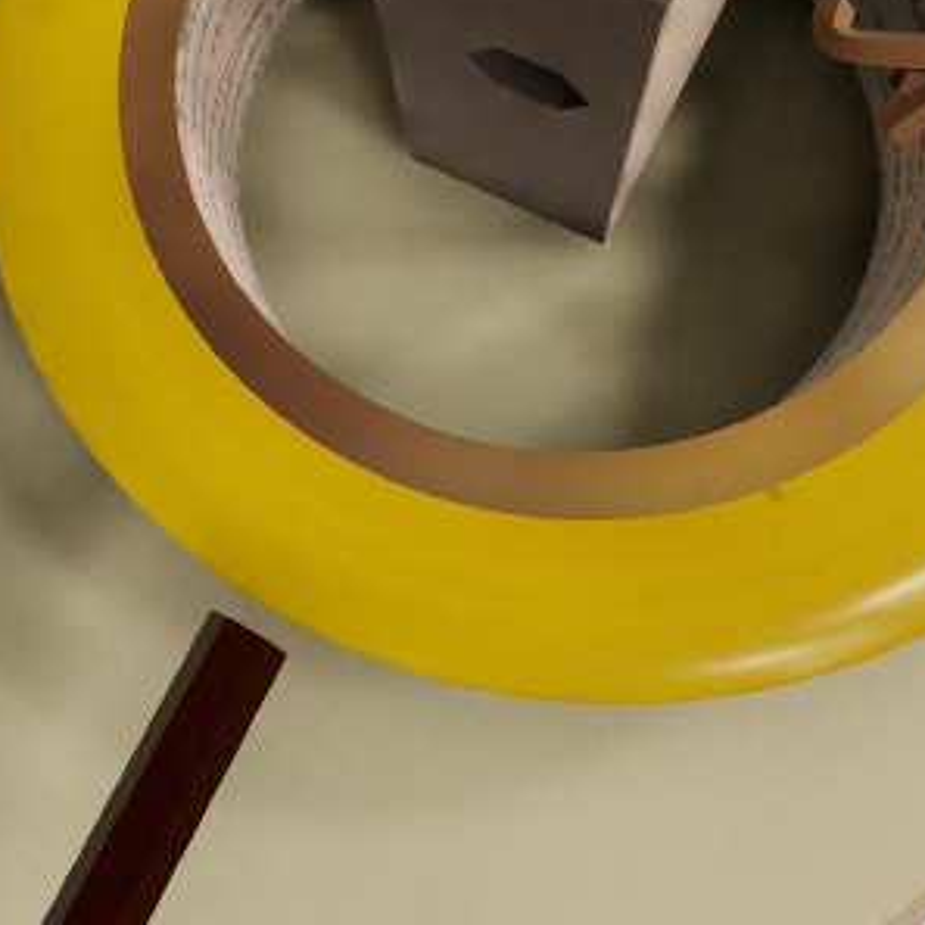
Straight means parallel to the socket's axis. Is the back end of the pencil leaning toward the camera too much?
Yes
